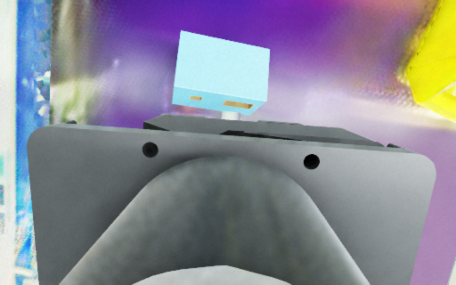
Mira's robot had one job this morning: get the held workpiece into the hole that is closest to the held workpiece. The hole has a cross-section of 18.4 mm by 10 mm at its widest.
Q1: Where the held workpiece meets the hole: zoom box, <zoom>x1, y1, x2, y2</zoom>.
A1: <zoom>190, 70, 290, 170</zoom>
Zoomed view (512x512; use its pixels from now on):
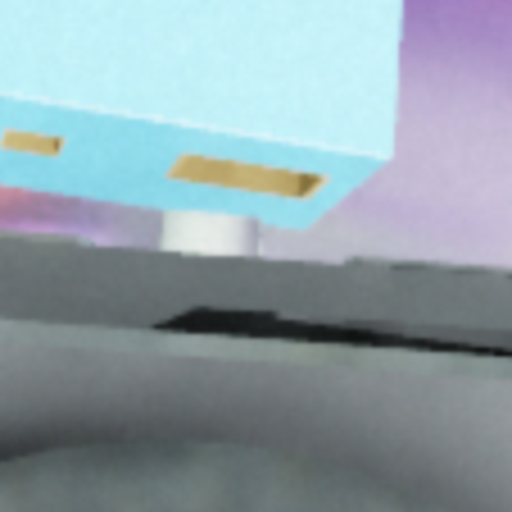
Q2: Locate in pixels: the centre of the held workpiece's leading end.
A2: (212, 220)
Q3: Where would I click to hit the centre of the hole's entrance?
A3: (247, 177)
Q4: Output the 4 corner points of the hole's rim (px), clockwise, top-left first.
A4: (189, 155), (325, 176), (301, 197), (172, 177)
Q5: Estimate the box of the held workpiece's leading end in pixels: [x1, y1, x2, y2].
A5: [162, 209, 263, 230]
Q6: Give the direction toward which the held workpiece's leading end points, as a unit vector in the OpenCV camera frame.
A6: [0.07, -0.96, 0.27]
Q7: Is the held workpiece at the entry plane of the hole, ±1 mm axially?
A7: no
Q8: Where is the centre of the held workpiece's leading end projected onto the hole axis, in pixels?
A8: (243, 227)
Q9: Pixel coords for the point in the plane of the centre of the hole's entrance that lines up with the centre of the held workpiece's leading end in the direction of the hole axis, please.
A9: (216, 169)
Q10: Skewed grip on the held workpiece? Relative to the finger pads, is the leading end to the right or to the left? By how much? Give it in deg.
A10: Unclear from this view: somewhere between 24° left and 7° right. A closer look or another angle would help.
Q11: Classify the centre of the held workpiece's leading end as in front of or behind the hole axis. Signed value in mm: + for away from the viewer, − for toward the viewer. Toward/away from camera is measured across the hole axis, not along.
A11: -2.3
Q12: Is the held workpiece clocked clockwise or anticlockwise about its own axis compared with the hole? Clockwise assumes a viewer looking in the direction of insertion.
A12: anticlockwise
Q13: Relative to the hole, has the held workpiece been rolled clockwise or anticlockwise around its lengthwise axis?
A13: anticlockwise
